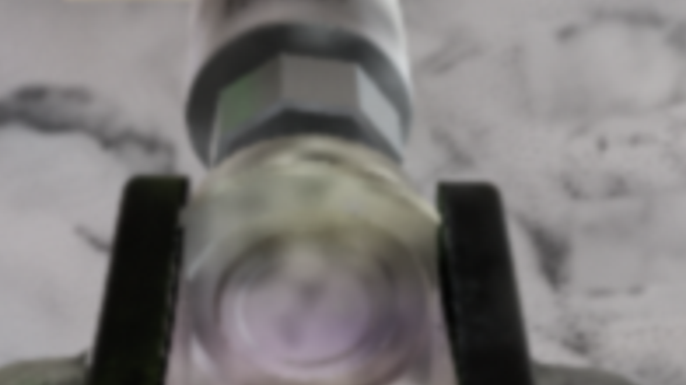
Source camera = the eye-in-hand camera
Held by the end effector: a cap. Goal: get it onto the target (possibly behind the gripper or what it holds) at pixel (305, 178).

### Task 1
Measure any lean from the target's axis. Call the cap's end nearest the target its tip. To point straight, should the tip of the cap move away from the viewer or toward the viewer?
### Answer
toward
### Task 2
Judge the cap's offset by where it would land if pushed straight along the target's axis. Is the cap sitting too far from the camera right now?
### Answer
No
